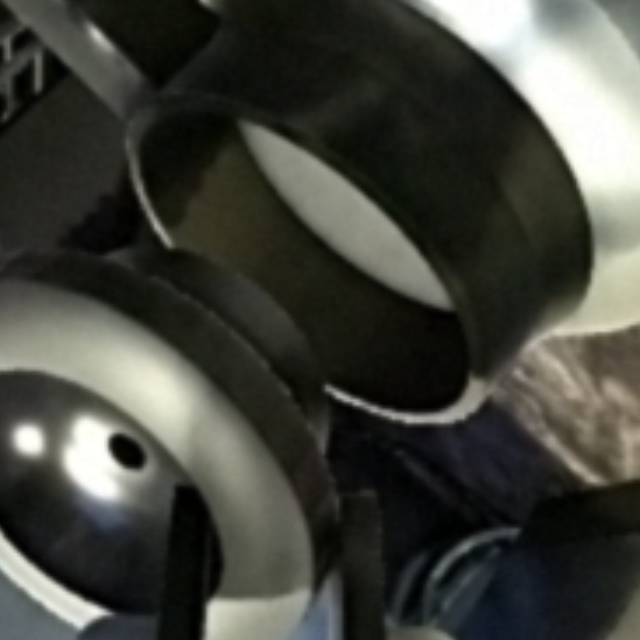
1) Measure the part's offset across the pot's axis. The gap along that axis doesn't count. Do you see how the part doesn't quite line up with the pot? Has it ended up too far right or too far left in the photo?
It's ended up too far left.
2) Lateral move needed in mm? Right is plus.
2 mm
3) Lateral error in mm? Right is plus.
-2 mm
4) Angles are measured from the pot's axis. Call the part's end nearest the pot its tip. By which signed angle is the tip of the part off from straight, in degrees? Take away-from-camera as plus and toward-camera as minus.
+28°
